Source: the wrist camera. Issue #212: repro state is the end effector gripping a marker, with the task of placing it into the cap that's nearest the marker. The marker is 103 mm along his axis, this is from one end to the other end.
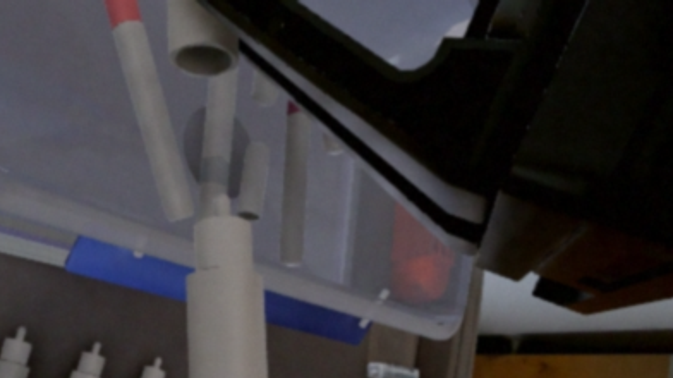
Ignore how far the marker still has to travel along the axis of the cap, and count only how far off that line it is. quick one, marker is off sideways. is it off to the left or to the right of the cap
to the right
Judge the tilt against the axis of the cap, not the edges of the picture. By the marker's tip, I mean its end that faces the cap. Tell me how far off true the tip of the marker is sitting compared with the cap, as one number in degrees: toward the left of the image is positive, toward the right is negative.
2°
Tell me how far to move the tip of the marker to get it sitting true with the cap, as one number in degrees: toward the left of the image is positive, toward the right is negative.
-2°
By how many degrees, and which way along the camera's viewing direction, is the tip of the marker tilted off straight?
10° away from the camera
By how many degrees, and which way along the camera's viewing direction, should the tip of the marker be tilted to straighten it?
10° toward the camera
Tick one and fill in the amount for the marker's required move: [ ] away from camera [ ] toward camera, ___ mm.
Away from camera, 9 mm
